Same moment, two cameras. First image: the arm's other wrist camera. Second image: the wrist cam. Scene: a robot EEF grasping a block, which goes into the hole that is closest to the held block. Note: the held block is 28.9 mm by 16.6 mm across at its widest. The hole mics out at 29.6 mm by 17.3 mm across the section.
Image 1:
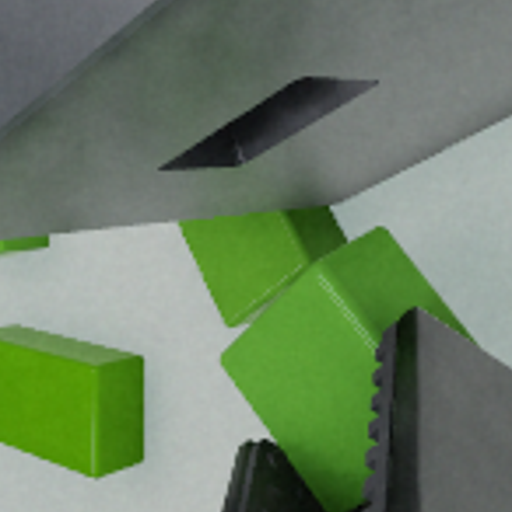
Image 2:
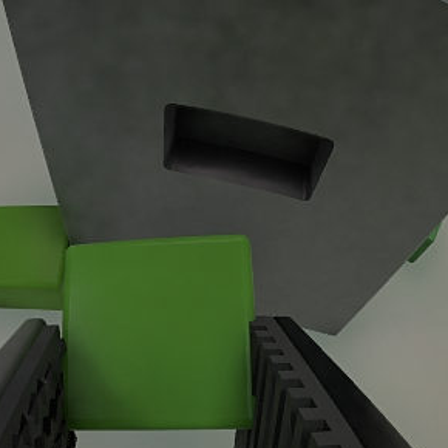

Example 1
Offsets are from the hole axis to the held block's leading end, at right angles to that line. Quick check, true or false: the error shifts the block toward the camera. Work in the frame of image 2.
False
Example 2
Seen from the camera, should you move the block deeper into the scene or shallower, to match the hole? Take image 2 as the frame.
Shallower
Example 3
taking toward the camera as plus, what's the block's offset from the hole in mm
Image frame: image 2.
-6.9 mm
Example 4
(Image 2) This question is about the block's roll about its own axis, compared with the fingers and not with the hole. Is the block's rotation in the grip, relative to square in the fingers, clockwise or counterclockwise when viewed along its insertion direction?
Counterclockwise
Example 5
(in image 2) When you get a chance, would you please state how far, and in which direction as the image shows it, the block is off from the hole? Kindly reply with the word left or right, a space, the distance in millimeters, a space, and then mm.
left 9.7 mm
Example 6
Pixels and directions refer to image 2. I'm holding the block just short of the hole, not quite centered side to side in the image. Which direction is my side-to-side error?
Leftward.
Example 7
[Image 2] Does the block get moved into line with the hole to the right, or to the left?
right
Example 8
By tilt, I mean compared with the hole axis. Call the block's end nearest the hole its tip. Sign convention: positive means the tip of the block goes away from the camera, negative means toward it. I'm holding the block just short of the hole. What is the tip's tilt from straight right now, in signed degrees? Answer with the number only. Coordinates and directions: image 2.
-10
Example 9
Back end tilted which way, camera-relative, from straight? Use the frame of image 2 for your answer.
Away from the camera.
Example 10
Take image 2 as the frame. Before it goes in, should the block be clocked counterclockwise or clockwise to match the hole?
clockwise
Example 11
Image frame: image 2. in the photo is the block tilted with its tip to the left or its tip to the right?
left
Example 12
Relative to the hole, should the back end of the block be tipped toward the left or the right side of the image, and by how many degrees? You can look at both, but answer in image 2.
Toward the left side, 15 degrees
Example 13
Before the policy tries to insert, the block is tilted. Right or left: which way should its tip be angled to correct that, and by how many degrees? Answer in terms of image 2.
Right, 15 degrees
